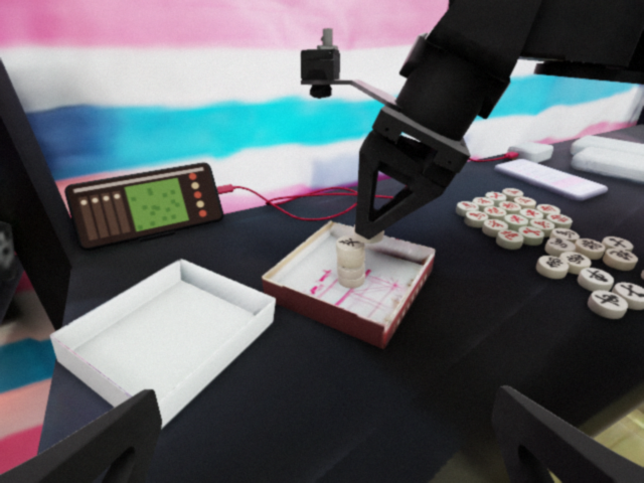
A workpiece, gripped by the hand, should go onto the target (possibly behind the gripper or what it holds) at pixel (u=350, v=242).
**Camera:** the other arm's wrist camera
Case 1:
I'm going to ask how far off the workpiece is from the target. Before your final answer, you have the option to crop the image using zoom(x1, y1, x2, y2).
zoom(300, 190, 410, 300)
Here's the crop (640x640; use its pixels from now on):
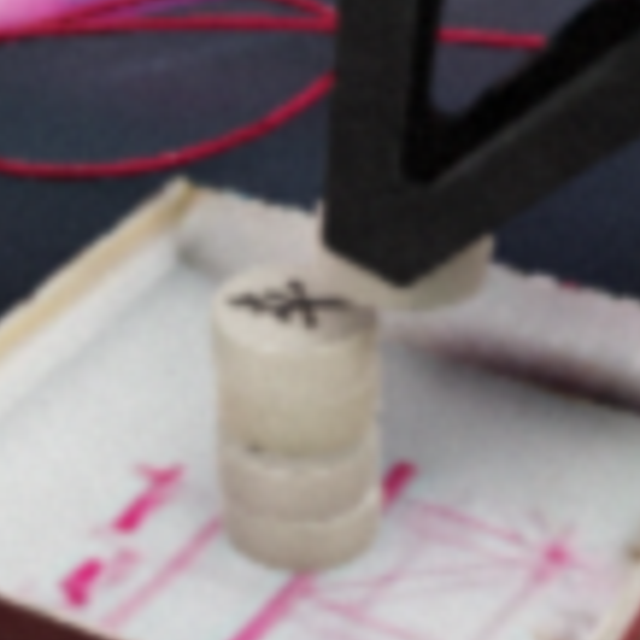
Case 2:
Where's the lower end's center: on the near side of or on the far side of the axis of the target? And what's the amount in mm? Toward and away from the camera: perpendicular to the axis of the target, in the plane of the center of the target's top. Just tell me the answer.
near side, 3 mm
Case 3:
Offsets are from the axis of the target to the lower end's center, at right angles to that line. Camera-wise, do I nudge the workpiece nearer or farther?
farther
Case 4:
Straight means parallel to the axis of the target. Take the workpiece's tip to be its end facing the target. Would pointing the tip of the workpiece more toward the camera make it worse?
Yes
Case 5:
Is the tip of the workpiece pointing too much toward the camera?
Yes
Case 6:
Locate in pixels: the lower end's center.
(399, 275)
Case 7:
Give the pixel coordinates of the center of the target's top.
(294, 304)
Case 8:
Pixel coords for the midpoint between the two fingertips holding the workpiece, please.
(378, 229)
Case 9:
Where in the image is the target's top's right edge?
(379, 307)
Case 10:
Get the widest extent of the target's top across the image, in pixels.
169 px
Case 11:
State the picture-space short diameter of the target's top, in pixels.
89 px
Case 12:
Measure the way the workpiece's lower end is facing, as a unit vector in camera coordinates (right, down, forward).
[-0.01, 0.90, 0.43]
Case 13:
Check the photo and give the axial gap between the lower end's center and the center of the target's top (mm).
8 mm
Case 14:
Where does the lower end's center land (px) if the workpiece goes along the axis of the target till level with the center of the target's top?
(397, 319)
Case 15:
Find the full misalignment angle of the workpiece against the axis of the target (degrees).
6.3 deg
